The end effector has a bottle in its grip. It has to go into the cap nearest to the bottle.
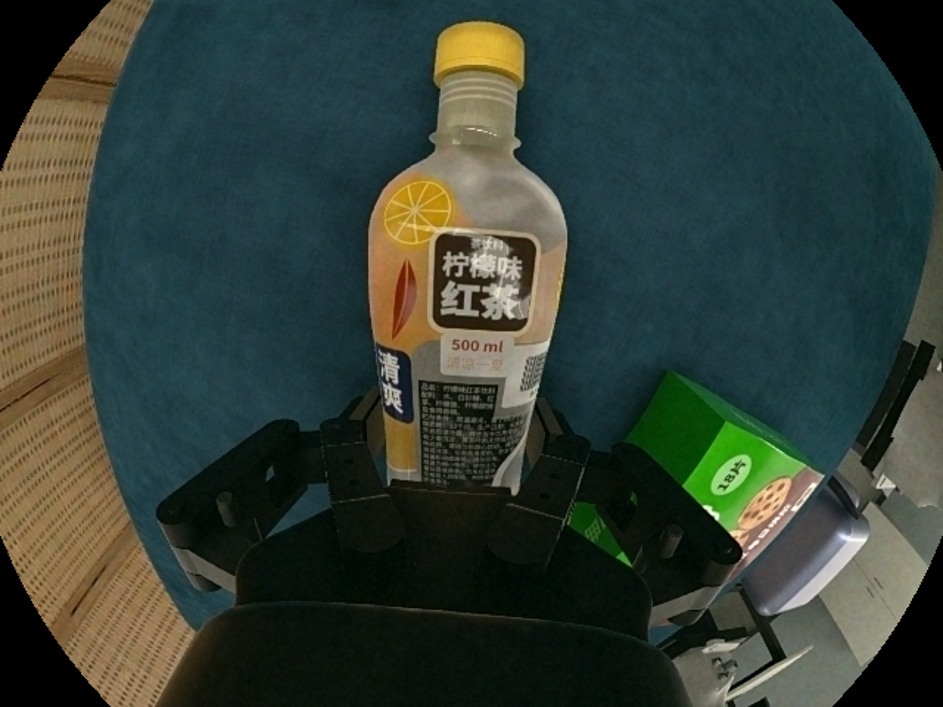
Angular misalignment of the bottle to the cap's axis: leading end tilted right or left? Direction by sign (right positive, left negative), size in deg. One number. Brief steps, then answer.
Leading end at [479, 86]
50 mm back along its center line: [469, 224]
If it were straight, that would be at [472, 224]
The difference has a component of 2.9 px left
At about 2.99 px/mm, that's 2.9 / 2.99 = 1.0 mm
Its tail end leans asin(1.0 / 50) = 1° that way, so its leading end points right
Answer: +1
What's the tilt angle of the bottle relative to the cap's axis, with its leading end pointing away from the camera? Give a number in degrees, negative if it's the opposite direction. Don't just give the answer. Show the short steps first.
If it were straight, the bottle would be seen about 67° from end-on
It's seen about 66° from end-on
Its tail end leans 67 - 66 = 1° closer to the camera, so its leading end points farther from the camera
Answer: +1
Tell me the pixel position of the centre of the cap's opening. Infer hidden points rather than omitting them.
[478, 82]
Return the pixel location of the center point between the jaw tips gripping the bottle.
[457, 414]
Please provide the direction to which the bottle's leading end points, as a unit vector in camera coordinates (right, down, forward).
[0.07, -0.94, -0.34]
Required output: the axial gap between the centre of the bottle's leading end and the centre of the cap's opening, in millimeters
2.4
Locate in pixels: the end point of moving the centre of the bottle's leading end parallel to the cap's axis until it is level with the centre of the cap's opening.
[479, 81]
